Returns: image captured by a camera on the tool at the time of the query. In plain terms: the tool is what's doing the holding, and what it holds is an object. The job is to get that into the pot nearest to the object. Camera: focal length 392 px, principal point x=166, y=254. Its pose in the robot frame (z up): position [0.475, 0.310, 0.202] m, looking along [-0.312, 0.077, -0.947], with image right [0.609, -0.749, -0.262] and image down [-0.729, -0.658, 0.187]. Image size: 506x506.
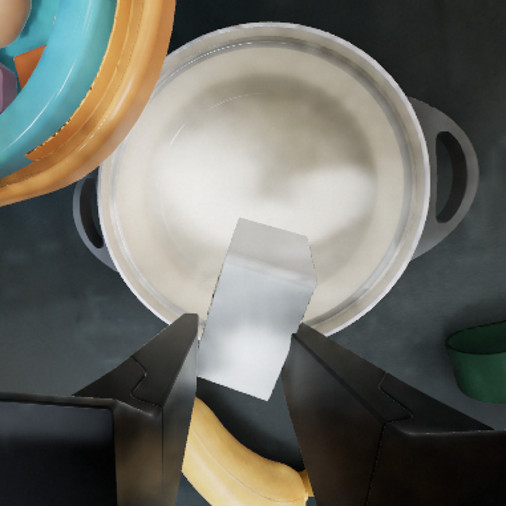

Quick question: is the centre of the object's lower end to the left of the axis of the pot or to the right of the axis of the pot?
Right
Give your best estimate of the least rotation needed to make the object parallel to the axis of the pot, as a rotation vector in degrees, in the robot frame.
[-6, 7, 0]
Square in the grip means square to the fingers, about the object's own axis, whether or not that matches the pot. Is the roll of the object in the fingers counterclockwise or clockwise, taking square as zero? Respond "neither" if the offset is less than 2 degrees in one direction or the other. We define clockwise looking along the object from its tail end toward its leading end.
Clockwise
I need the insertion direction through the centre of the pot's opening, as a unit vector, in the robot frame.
[0.00, 0.00, -1.00]
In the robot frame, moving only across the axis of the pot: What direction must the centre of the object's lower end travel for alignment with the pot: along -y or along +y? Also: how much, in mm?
+y, 19.1 mm
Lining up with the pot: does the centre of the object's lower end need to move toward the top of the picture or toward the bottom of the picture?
Up
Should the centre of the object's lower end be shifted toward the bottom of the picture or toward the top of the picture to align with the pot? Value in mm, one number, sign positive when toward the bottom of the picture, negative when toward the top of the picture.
-24.2
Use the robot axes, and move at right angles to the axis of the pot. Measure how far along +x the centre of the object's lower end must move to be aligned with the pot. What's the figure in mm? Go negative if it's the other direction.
15.6
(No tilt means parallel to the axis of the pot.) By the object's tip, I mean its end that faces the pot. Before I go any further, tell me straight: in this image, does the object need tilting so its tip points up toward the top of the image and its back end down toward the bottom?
No
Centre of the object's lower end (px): x=255, y=276
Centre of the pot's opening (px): x=245, y=199
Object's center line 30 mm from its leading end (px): x=249, y=321
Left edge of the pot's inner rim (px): x=100, y=197
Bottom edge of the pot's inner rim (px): x=239, y=346
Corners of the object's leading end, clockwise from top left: x=239, y=216, x=306, y=234, x=269, y=331, x=210, y=312
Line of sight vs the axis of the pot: 5 degrees
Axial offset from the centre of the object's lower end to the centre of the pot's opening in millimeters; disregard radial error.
Can't tell exactly when looking along the axis: about 5 to 20 mm. A look from the side would settle it.
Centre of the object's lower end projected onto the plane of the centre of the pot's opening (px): x=257, y=266
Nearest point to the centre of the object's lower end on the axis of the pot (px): x=242, y=201
